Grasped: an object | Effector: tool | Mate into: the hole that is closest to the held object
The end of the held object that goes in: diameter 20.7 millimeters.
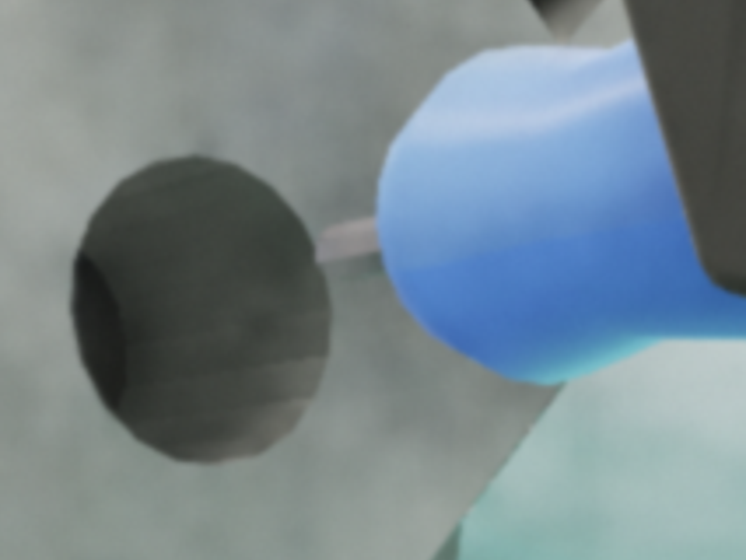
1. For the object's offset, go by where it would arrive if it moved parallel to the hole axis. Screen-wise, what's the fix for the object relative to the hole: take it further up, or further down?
Take it further down on the screen.
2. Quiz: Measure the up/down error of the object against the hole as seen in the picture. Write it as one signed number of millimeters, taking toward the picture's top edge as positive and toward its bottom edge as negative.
+1.9 mm
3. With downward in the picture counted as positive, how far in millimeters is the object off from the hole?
-1.9 mm
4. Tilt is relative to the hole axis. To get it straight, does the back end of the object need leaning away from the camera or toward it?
Away from the camera
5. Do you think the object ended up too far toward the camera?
No
